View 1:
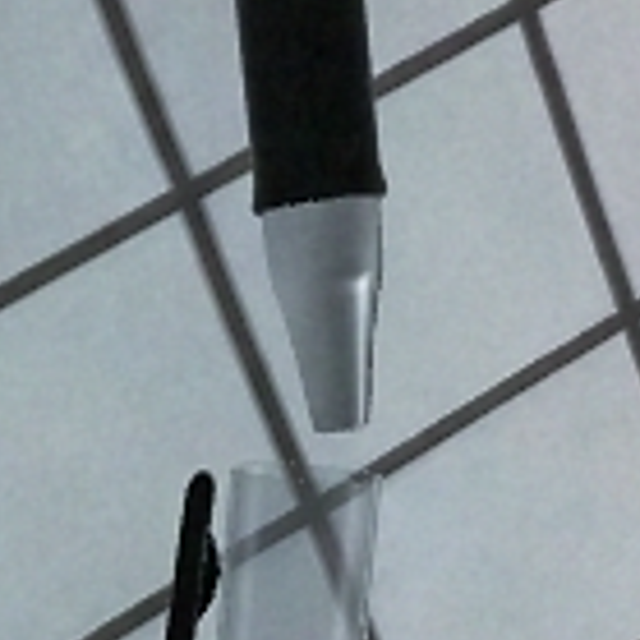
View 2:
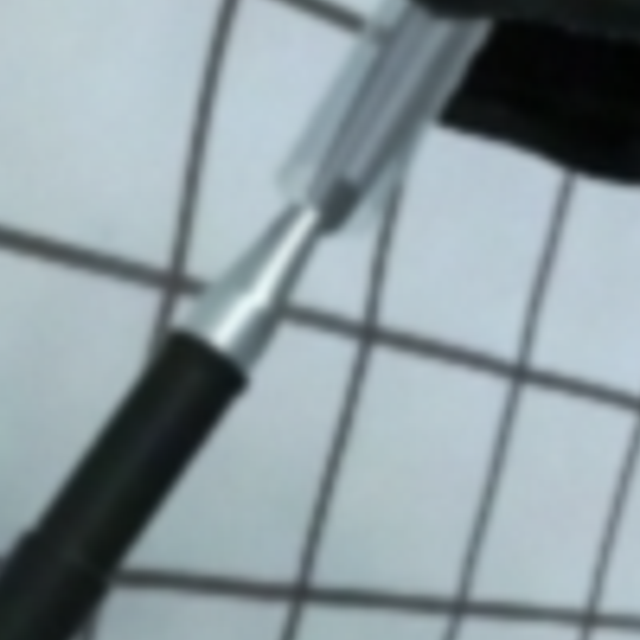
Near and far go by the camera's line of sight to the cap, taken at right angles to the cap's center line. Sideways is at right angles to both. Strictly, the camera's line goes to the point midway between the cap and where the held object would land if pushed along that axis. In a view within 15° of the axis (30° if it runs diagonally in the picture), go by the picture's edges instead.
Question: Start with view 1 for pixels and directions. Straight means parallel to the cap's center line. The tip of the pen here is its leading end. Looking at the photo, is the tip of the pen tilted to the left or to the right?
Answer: To the right.

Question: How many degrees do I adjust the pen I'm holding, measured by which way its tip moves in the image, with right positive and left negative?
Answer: -10°

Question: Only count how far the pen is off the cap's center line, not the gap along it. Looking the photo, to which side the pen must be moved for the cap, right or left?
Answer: Left

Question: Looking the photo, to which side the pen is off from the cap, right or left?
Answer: Right

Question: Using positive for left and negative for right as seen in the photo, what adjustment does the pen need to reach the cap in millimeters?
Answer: +2.1 mm

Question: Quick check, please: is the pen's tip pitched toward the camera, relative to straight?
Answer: Yes

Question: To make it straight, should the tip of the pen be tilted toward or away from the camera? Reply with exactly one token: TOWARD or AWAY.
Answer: AWAY
